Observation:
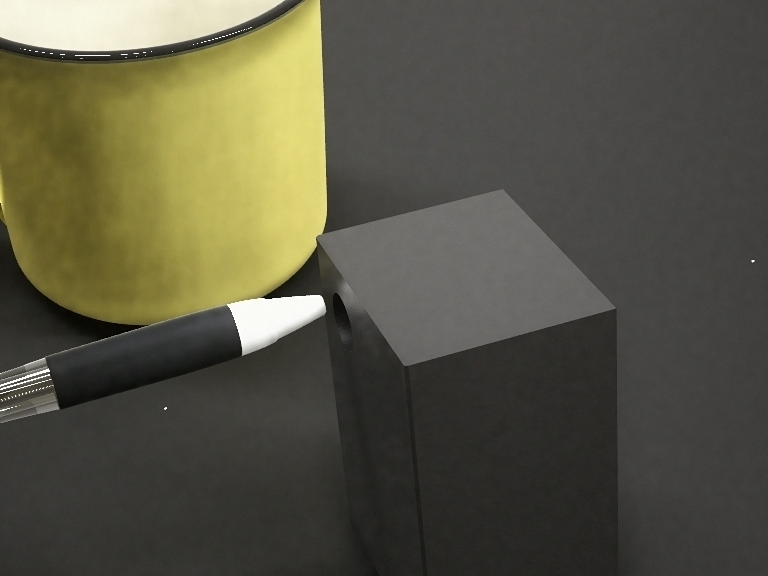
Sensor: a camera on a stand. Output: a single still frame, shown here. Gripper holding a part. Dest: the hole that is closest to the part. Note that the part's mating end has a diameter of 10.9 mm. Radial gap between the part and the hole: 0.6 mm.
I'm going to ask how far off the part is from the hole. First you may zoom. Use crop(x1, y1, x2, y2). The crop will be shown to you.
crop(130, 130, 380, 380)
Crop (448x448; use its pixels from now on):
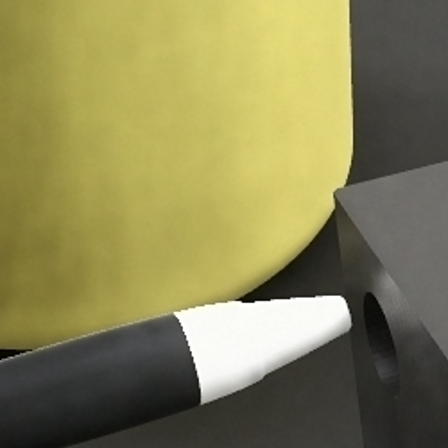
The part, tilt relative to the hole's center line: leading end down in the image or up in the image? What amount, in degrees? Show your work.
Leading end at (346, 312)
30 mm back along its center line: (81, 389)
If it were straight, that would be at (79, 382)
The difference has a component of 7.6 px down in the image
At about 9.39 px/mm, that's 7.6 / 9.39 = 0.8 mm
Its back end leans asin(0.8 / 30) = 2° that way, so its leading end points up in the image
Final answer: 2 deg up
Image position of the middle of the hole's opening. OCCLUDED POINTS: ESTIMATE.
(381, 344)
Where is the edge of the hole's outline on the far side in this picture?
(369, 347)
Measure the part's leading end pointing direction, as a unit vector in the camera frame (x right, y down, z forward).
[0.93, -0.27, 0.25]
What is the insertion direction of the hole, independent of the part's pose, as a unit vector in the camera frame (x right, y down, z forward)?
[0.94, -0.24, 0.25]
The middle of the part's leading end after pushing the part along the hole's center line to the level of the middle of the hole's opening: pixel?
(371, 306)
